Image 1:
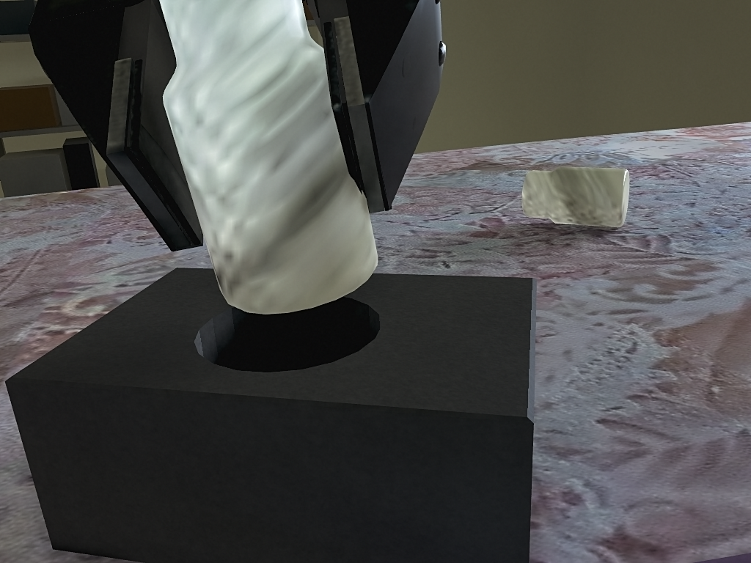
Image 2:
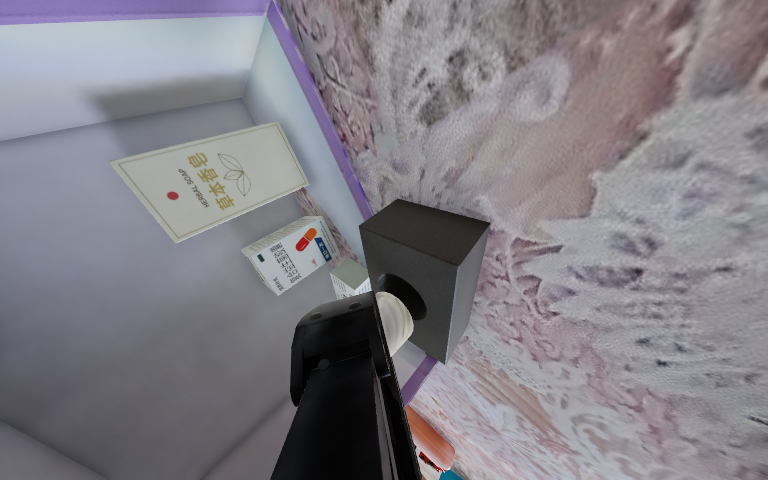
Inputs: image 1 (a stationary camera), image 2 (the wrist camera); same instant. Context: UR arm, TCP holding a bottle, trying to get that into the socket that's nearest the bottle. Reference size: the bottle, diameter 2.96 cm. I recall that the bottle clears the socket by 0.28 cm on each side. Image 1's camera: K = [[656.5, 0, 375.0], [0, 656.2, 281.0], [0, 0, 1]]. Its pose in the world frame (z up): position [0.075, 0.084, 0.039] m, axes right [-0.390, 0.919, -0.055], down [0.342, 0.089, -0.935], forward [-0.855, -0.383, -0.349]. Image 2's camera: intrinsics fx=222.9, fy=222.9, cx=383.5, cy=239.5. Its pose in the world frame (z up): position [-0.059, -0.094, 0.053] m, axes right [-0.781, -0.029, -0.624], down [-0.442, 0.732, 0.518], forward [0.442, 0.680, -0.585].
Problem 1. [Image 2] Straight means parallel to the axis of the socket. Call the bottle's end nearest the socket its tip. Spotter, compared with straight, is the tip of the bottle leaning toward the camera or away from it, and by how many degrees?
Away from the camera, 4.7°
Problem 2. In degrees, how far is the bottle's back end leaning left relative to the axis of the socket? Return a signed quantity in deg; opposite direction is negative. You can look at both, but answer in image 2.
6.3
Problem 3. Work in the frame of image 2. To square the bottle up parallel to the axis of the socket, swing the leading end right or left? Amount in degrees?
Left, 6.3 degrees
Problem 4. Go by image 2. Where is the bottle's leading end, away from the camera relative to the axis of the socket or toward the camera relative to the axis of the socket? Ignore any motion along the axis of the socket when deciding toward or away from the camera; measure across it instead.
Away
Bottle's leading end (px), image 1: [303, 283]
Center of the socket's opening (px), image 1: [289, 327]
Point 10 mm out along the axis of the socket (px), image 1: [283, 278]
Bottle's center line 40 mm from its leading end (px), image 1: [248, 64]
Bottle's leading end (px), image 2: [394, 312]
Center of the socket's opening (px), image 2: [400, 297]
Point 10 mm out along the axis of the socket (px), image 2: [390, 309]
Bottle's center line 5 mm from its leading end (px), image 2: [388, 317]
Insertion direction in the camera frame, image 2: [0.62, -0.52, 0.58]
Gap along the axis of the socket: 9 mm
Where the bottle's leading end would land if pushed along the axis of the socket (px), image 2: [403, 302]
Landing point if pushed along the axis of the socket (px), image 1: [307, 325]
